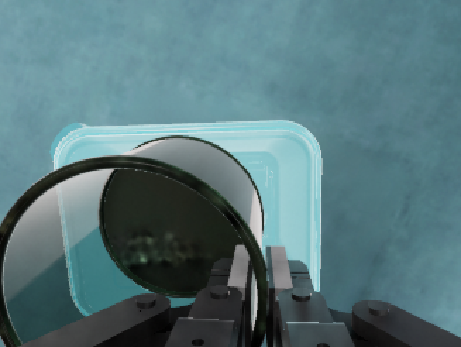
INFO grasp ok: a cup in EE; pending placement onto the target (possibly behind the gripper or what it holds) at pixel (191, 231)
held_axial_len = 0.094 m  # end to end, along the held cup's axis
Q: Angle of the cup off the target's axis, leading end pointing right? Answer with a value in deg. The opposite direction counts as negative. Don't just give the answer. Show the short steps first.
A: Leading end at (181, 218)
50 mm back along its center line: (158, 251)
If it were straight, that would be at (165, 257)
The difference has a component of 8.8 px left
At about 2.49 px/mm, that's 8.8 / 2.49 = 3.5 mm
Its tail end leans asin(3.5 / 50) = 4° that way, so its leading end points right
=> +4
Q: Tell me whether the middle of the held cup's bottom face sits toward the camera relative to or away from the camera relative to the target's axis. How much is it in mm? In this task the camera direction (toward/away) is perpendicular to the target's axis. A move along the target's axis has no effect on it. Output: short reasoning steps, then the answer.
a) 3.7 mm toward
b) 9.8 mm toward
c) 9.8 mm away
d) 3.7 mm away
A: Leading end at (181, 218), target at (191, 231)
Gap along the axis ≈ 12.3 mm
Pushed straight on, it lands at (184, 211)
Its miss has a component of 17.1 px toward the camera
Scale that way ≈ 1.74 px/mm
Offset = 17.1 / 1.74 = 9.8 mm
=> b
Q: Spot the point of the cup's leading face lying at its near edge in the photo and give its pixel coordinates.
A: (208, 140)
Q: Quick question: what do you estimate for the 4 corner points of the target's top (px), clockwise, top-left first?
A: (101, 175), (273, 169), (275, 284), (114, 289)
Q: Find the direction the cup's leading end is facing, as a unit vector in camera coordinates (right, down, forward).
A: [0.06, -0.20, 0.98]
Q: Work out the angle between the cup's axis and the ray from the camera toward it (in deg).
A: 19
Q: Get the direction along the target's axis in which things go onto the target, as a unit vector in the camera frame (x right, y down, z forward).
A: [0.01, -0.25, 0.97]
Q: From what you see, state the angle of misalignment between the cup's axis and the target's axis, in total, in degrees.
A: 4
